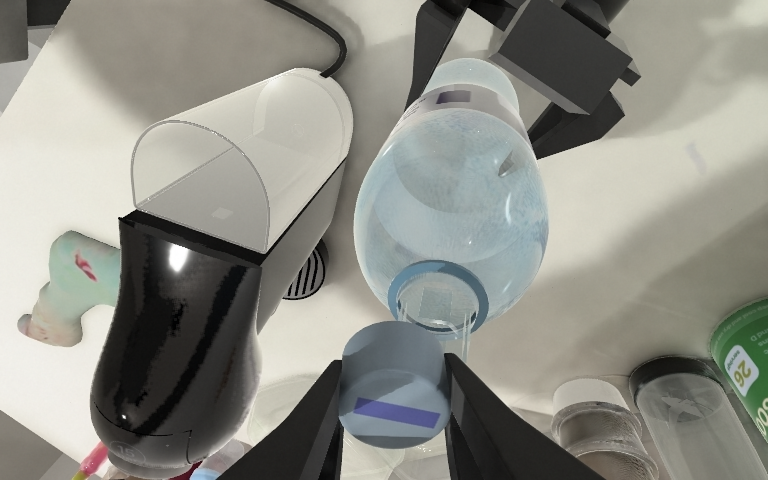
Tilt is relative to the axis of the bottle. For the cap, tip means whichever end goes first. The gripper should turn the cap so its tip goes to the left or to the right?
So the tip goes to the right.
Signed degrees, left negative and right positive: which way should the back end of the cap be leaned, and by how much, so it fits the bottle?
-11°
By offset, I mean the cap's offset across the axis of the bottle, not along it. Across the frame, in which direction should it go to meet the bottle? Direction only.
right
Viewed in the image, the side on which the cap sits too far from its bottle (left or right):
Left
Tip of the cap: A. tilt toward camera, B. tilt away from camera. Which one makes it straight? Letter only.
A
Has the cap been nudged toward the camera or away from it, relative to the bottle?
Away from it
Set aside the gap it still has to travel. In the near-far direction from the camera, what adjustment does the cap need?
Move it nearer the camera.
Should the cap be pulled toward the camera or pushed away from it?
pulled
